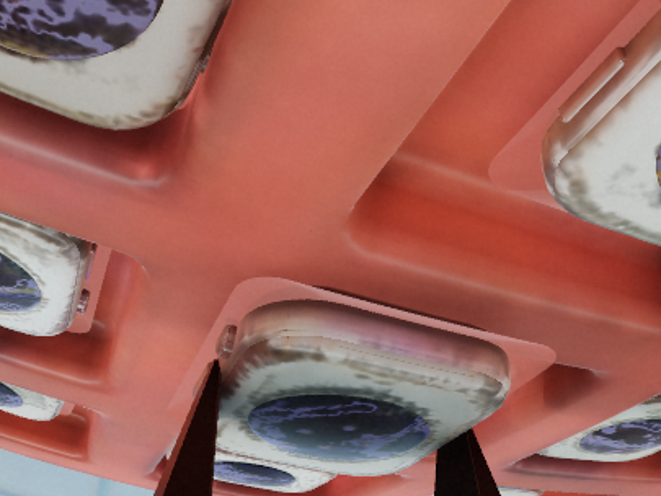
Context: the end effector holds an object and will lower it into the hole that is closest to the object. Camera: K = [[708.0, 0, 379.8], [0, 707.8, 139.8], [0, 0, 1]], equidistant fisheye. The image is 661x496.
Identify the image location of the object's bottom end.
[342, 370]

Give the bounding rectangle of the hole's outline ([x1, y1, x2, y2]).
[191, 301, 616, 460]

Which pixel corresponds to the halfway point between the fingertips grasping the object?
[339, 393]

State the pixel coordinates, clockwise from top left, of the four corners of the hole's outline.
[277, 301], [616, 374], [445, 460], [191, 413]

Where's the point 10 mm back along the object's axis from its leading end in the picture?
[338, 431]

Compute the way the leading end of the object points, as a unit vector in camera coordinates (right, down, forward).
[0.02, -0.71, 0.71]

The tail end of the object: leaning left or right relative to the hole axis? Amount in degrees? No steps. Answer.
1 degree right

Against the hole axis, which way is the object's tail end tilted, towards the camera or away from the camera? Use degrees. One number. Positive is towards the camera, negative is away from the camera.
4

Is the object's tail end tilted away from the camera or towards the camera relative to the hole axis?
towards

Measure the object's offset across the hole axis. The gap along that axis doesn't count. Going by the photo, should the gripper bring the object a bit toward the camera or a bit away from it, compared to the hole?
A bit away from the camera, 21.0 mm.

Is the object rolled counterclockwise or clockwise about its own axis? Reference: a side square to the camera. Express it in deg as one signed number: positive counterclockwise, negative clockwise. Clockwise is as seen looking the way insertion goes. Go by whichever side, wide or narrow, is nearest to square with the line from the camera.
-21
